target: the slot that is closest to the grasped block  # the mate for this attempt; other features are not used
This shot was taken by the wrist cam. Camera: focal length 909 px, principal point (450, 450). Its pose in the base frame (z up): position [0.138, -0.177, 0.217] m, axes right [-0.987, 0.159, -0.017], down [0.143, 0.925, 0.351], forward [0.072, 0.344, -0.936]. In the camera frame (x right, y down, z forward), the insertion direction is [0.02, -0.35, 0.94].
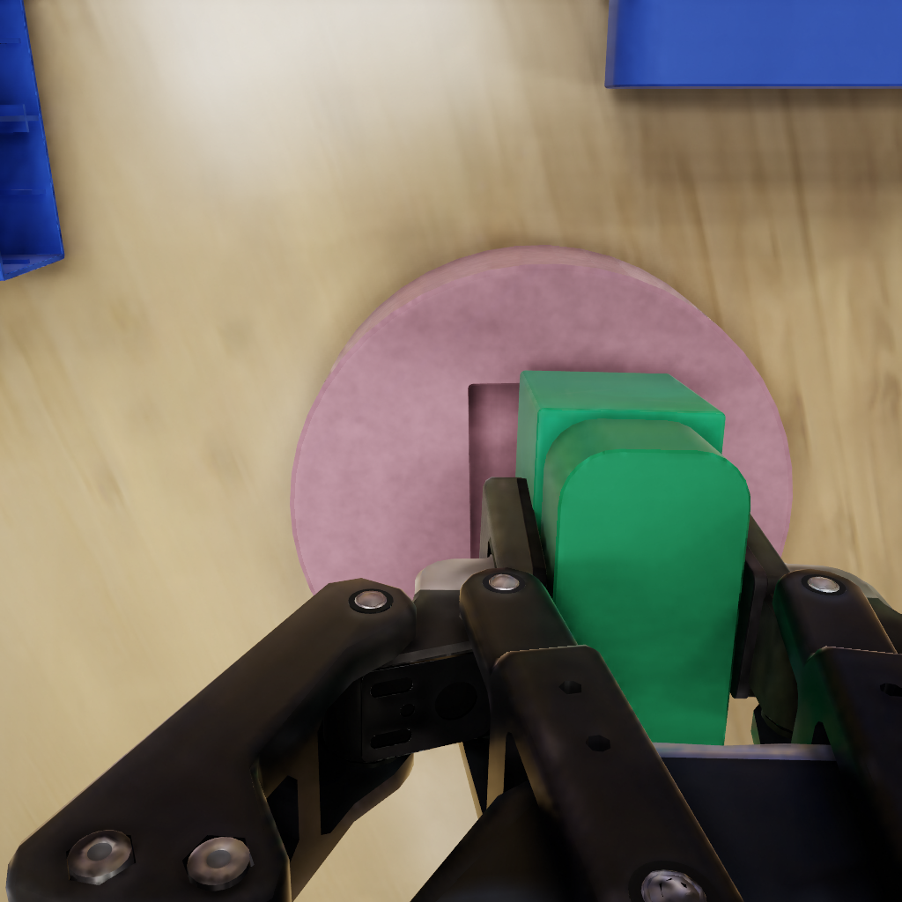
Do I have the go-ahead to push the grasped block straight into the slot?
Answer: Not yet. Tilt the grasped block's back end 3 degrees left and 6 degrees farther from the camera, pivoting on its leading end. Twist it 3 degrees counterclockwise, as seen from its back end. Move the grasped block 10.0 mm left and 3.2 mm farther from the camera. Then push it straight in.
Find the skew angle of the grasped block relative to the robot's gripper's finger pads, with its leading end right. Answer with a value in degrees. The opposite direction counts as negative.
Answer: 0
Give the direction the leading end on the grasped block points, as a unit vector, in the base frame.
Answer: [0.04, 0.10, -0.99]
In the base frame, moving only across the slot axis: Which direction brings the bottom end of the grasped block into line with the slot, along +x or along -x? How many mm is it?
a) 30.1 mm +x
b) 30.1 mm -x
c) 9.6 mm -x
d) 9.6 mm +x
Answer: d
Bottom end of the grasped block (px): (586, 518)
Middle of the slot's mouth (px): (539, 516)
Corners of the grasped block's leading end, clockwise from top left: (520, 370), (672, 373), (647, 654), (507, 651)
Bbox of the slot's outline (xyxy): [467, 381, 615, 638]
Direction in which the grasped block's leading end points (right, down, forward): [0.00, -0.25, 0.97]
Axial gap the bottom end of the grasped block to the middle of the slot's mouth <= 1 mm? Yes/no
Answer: No
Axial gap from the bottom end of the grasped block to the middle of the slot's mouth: 12.5 mm
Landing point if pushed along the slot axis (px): (579, 494)
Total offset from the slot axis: 10.5 mm
